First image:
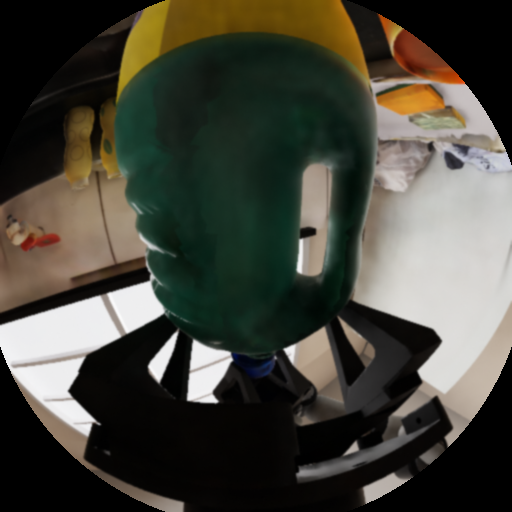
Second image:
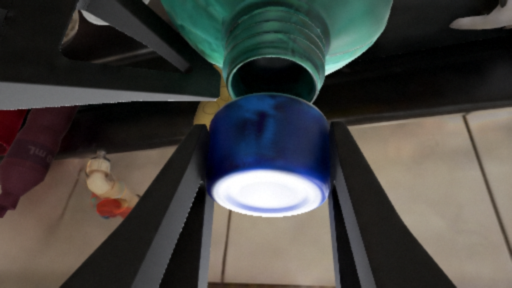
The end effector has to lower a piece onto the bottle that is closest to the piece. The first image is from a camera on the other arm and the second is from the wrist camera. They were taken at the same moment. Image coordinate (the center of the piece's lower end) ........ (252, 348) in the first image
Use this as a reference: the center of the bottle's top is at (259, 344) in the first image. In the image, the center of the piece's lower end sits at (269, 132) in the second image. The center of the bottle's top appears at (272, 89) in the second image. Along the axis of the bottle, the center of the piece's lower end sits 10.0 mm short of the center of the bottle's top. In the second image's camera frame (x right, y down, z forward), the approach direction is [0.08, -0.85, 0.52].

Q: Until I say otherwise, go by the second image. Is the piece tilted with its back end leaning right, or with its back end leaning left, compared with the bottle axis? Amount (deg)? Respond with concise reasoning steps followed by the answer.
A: Leading end at (269, 132)
20 mm back along its center line: (266, 195)
If it were straight, that would be at (265, 196)
The difference has a component of 1.7 px right
At about 3.87 px/mm, that's 1.7 / 3.87 = 0.4 mm
Its back end leans asin(0.4 / 20) = 1° that way, so its leading end points left
=> 1 degree right
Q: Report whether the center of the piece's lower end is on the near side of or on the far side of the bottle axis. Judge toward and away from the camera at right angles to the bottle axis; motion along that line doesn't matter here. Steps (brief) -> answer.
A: The second image: leading end at (269, 132), bottle at (272, 89)
The first image: leading end at (252, 348), bottle at (259, 344)
Let g be the gap along the axis, d the offset away from the second image's camera, and s the offset to the right in the second image
s ≈ -0.1 mm
In the second image it looks 12.4 mm out along the axis: 0.75 g + 0.66 d = 12.4
In the first image it looks 2.7 mm out along the axis: 0.65 g - 0.52 d - 0.55 s = 2.7
Solving: g = 10.0 mm, d = 7.4 mm
=> Far side
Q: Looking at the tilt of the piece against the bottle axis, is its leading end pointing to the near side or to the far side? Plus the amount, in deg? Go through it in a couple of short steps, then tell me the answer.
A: If it were straight, the piece would be seen about 56° from end-on
It's seen about 54° from end-on
Its back end leans 56 - 54 = 2° to the near side, so its leading end points to the far side
=> 2 degrees to the far side
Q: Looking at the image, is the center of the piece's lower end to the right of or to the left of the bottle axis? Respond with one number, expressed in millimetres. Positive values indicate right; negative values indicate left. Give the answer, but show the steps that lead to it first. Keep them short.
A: Leading end at (269, 132), bottle at (272, 89)
Gap along the axis ≈ 10.0 mm
Pushed straight on, it lands at (271, 105)
Its miss has a component of 0.2 px left
Scale that way ≈ 3.34 px/mm
Offset = 0.2 / 3.34 = 0.1 mm
=> -0.1
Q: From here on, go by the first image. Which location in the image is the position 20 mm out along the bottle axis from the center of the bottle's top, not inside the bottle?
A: (260, 360)
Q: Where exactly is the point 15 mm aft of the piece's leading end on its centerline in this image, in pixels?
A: (254, 359)
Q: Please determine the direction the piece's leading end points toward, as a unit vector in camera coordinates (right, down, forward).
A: [-0.10, -0.92, -0.37]
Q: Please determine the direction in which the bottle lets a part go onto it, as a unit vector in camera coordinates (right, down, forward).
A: [-0.06, -0.92, -0.38]
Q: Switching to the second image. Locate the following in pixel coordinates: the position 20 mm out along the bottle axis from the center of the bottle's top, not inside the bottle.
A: (268, 148)
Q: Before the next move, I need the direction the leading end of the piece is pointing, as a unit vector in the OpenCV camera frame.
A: [0.05, -0.83, 0.55]
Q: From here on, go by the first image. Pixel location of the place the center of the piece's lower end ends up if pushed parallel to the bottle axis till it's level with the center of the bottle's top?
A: (251, 339)
